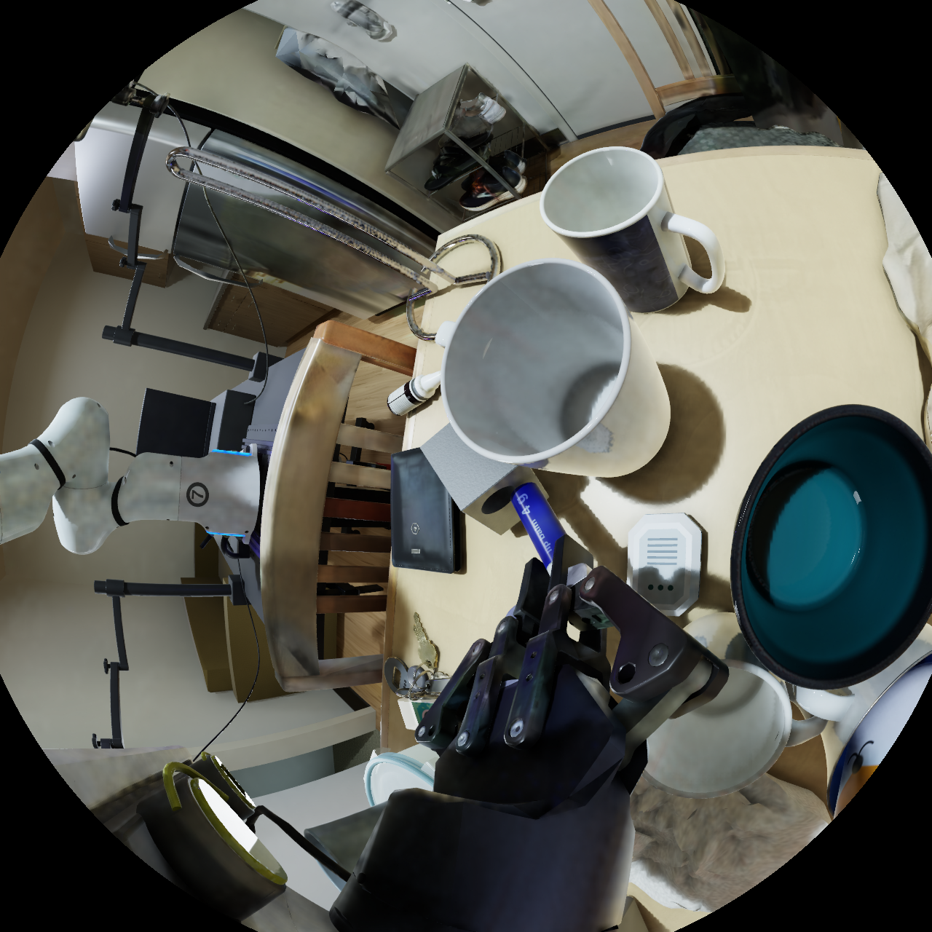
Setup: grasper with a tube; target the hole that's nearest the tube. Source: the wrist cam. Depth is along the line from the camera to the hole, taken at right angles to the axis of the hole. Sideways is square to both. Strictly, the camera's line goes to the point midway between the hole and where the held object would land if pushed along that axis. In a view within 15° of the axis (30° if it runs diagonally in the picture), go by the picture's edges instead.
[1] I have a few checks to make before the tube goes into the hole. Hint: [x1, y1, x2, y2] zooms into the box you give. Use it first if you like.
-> [440, 450, 600, 610]
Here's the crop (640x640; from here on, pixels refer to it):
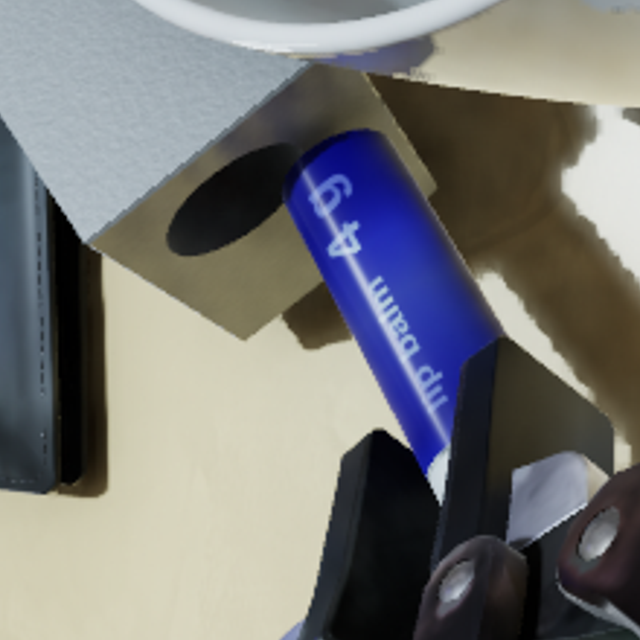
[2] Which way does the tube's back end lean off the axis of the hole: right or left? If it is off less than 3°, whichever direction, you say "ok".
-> Left
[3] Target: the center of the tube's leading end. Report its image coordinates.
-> [337, 171]
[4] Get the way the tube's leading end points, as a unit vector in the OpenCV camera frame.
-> [-0.30, -0.66, 0.69]
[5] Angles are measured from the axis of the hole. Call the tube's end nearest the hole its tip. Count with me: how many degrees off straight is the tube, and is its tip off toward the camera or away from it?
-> 12.4 degrees, away from the camera.
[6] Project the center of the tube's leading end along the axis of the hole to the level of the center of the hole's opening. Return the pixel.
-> [323, 153]
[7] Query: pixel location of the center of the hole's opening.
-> [237, 201]
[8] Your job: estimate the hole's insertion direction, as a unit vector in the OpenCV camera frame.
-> [-0.50, -0.68, 0.53]
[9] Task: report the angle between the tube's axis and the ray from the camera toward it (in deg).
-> 54.6°
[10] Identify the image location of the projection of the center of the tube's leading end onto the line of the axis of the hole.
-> [251, 220]
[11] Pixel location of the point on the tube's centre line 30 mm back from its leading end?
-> [422, 322]
